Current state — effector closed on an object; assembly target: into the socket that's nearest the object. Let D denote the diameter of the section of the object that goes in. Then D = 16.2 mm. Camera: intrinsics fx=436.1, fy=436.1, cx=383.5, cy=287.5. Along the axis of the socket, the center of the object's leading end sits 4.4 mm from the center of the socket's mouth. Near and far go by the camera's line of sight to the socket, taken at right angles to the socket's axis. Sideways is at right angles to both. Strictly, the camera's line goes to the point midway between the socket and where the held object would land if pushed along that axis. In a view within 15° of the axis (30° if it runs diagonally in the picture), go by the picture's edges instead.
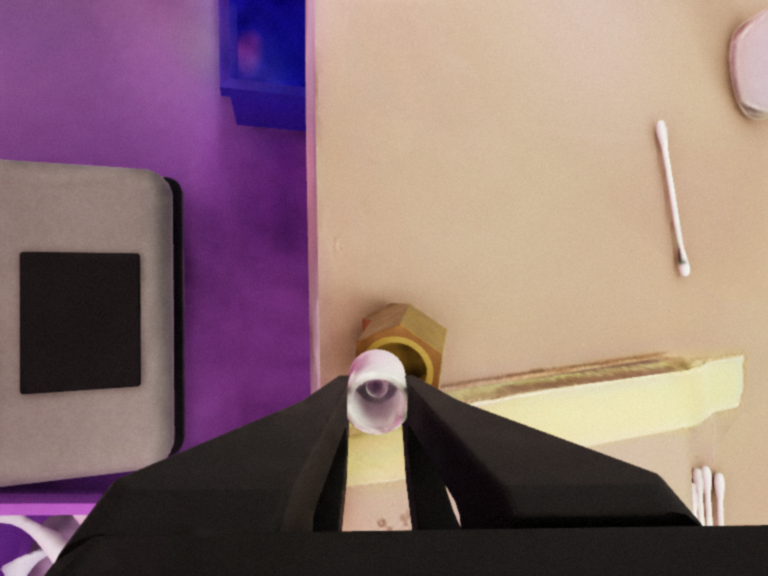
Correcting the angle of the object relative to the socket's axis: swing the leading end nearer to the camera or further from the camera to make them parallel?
Nearer
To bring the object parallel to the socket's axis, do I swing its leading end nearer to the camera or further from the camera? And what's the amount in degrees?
Nearer, 7°
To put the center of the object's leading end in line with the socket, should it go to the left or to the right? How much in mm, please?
Right, 4.6 mm
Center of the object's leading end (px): [376, 375]
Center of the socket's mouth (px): [396, 370]
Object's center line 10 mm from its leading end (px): [377, 391]
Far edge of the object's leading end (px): [366, 399]
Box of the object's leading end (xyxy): [348, 348, 404, 401]
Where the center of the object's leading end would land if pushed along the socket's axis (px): [380, 368]
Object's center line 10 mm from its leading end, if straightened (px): [368, 392]
